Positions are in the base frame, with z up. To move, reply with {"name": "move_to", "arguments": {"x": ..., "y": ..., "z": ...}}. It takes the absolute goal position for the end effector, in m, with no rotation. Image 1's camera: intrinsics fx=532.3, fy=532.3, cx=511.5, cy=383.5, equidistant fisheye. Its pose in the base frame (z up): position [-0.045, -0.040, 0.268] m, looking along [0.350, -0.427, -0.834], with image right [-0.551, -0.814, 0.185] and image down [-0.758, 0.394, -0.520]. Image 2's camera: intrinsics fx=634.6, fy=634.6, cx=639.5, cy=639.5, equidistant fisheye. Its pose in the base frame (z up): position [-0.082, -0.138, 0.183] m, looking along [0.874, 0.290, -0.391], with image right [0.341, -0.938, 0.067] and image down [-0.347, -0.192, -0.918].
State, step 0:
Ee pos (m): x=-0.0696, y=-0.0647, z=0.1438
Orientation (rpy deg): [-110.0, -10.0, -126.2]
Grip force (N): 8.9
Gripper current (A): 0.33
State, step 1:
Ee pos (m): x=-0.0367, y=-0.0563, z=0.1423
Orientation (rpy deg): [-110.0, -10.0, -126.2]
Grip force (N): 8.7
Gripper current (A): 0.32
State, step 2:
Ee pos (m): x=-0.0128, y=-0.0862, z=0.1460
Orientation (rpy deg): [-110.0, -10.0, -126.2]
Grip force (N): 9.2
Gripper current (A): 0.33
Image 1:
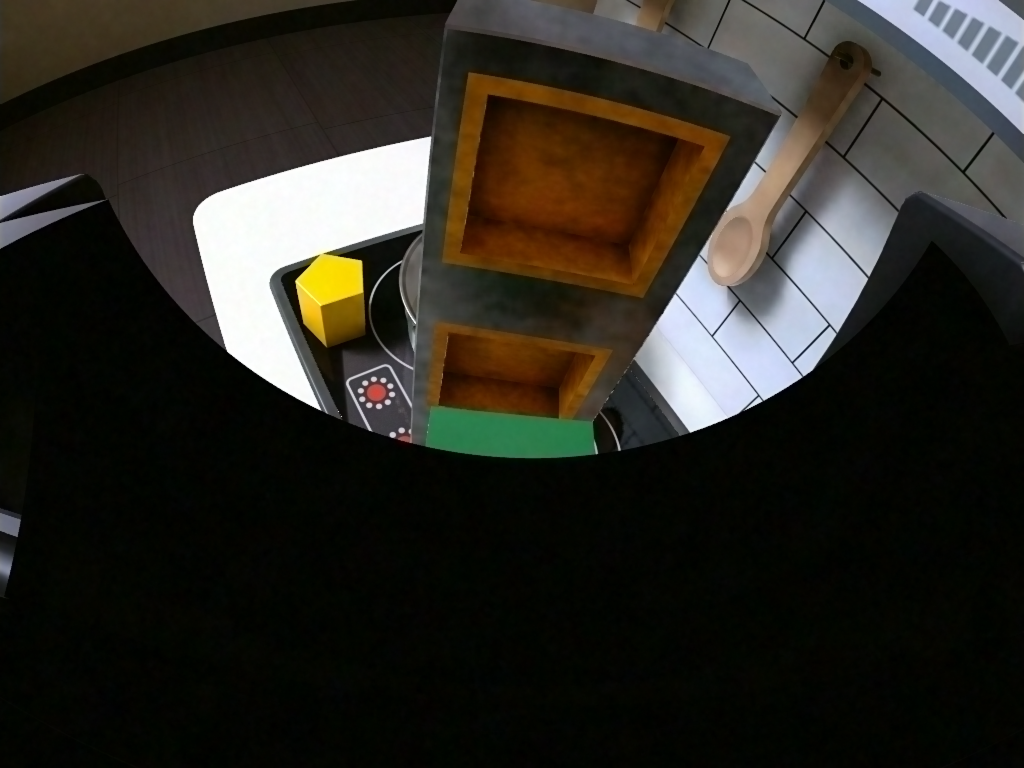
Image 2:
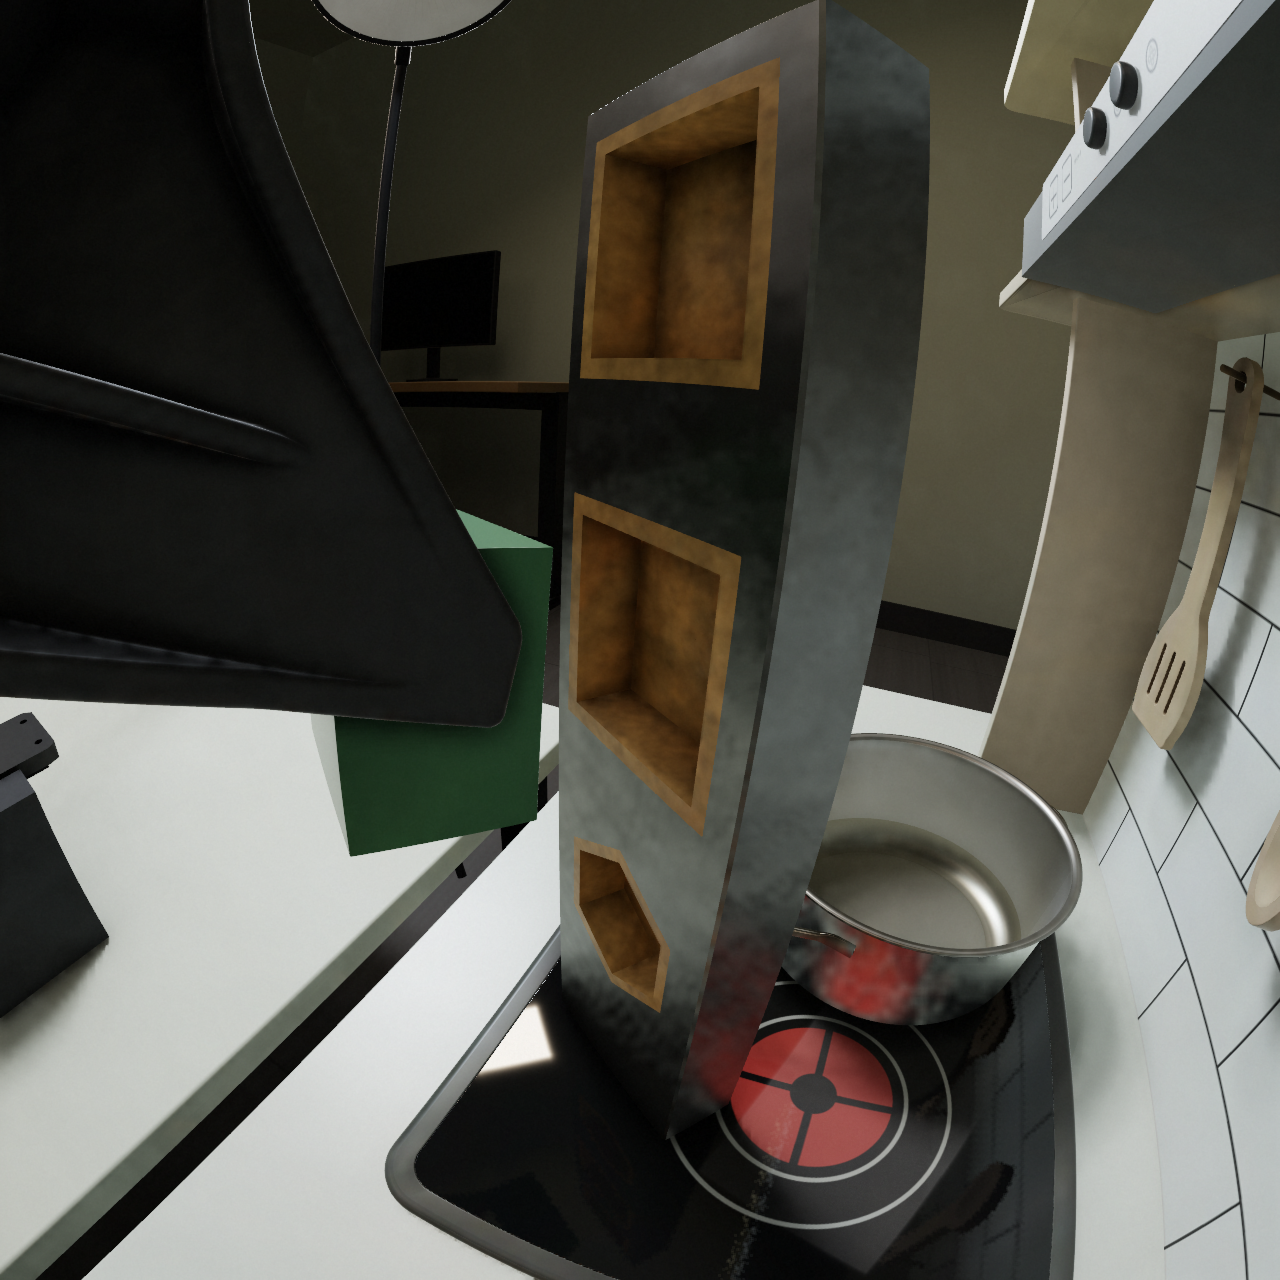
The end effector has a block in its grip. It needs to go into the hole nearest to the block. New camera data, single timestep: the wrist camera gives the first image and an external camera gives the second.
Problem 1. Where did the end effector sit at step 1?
x=-0.0367, y=-0.0563, z=0.1423

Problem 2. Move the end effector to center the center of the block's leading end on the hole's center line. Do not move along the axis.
{"name": "move_to", "arguments": {"x": -0.0134, "y": -0.0870, "z": 0.1412}}
